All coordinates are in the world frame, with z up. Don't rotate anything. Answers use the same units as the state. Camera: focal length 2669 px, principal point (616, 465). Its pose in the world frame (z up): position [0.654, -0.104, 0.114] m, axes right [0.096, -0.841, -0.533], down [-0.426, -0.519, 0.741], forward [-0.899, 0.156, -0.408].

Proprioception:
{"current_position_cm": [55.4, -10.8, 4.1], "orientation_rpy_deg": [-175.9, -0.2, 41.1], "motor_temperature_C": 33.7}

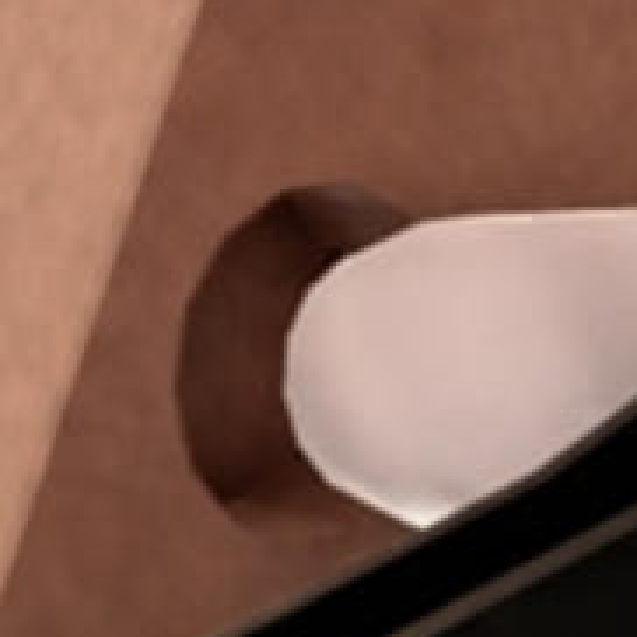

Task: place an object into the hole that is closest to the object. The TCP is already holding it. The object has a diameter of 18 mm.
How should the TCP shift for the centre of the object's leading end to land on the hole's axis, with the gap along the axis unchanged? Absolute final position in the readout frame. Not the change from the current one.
[55.4, -10.8, 4.1]
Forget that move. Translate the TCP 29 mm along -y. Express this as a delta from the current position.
[0.0, -2.9, 0.0]
